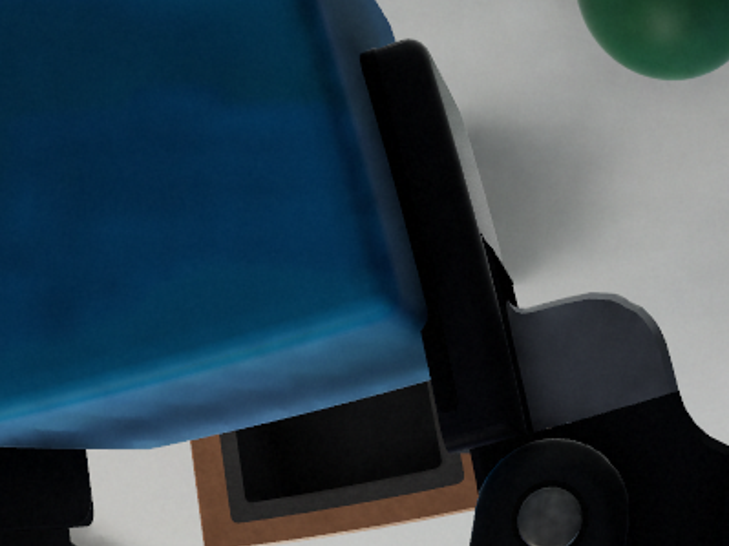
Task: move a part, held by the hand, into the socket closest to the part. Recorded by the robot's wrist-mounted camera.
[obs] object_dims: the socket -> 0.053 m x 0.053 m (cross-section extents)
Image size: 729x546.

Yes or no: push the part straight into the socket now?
No. Move the part 21 mm down in the image and 22 mm farther from the camera. Then slide it straight in.

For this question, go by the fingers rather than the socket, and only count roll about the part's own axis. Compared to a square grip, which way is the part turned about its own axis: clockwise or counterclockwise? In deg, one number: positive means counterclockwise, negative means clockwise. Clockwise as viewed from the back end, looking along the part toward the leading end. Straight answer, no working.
1

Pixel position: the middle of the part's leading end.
(269, 237)

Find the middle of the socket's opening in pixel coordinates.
(324, 386)

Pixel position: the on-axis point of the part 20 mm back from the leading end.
(205, 200)

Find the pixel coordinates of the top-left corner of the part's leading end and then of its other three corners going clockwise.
(95, 138), (389, 19), (492, 363), (144, 451)

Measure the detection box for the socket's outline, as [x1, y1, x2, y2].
[218, 262, 442, 503]

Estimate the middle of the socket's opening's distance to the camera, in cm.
22.4 cm

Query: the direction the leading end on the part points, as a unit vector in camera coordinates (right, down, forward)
[0.47, 0.25, 0.84]

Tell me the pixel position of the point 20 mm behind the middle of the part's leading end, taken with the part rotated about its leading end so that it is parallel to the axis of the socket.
(204, 195)

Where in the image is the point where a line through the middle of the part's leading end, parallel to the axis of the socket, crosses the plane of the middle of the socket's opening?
(431, 339)
